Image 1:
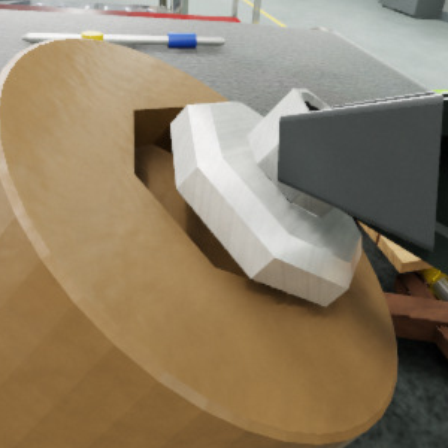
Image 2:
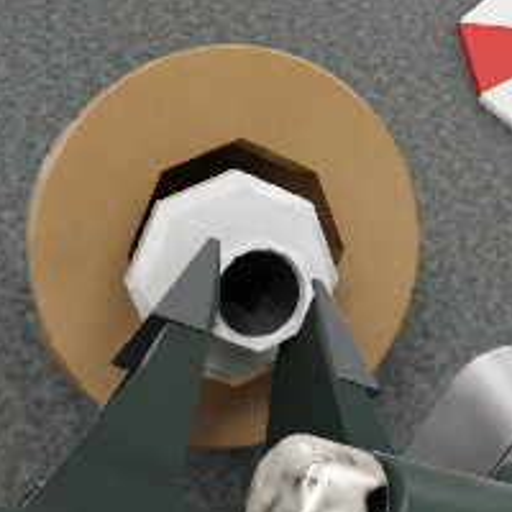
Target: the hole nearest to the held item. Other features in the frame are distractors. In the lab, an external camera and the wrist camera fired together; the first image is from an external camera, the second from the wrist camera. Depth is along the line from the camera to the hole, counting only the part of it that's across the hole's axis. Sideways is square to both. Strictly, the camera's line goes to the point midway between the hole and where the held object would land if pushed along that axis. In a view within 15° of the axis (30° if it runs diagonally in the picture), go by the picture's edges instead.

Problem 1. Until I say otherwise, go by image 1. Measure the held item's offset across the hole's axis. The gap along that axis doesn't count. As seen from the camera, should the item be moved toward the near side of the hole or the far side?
far

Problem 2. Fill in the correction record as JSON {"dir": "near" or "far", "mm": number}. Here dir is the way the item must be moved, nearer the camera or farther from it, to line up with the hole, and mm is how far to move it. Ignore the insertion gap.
{"dir": "far", "mm": 2.2}

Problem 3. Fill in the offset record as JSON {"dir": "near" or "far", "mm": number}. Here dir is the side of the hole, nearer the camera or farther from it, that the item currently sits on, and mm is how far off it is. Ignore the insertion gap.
{"dir": "near", "mm": 2.2}

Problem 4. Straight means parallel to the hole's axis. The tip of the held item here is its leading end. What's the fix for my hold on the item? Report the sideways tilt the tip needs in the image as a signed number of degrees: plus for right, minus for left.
2°

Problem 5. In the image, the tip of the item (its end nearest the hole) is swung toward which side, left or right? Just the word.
left

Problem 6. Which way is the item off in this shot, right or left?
It's off to the right.
